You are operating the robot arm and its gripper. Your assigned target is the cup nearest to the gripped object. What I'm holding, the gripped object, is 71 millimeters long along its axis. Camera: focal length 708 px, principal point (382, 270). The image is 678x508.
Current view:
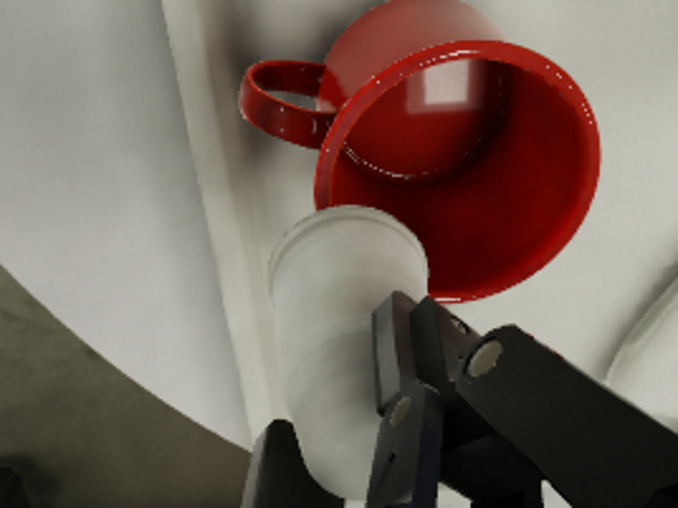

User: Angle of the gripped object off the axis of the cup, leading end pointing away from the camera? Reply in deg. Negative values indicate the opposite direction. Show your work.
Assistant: Leading end at (347, 276)
50 mm back along its center line: (364, 393)
If it were straight, that would be at (367, 402)
The difference has a component of 8.6 px nearer to the camera
At about 3.18 px/mm, that's 8.6 / 3.18 = 2.7 mm
Its tail end leans asin(2.7 / 50) = 3° that way, so its leading end points further from the camera
Answer: 3
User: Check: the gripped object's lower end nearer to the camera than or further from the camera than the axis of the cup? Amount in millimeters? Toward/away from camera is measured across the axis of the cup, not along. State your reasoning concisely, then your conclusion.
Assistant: Leading end at (347, 276), cup at (462, 190)
Gap along the axis ≈ 26.2 mm
Pushed straight in, it lands at (340, 228)
Its miss has a component of 1.2 px further from the camera
Scale that way ≈ 2.73 px/mm
Offset = 1.2 / 2.73 = 0.4 mm
Answer: further, 0.4 mm
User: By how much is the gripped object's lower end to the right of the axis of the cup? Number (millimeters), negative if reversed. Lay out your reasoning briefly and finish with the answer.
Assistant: Leading end at (347, 276), cup at (462, 190)
Gap along the axis ≈ 26.2 mm
Pushed straight in, it lands at (340, 228)
Its miss has a component of 127.8 px to the left
Scale that way ≈ 3.19 px/mm
Offset = 127.8 / 3.19 = 40.1 mm
Answer: -40.1
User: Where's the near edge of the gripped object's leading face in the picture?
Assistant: (323, 208)
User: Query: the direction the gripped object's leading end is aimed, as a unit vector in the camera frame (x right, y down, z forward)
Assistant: [-0.12, -0.52, 0.84]
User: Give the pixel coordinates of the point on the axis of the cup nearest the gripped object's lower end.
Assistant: (483, 234)
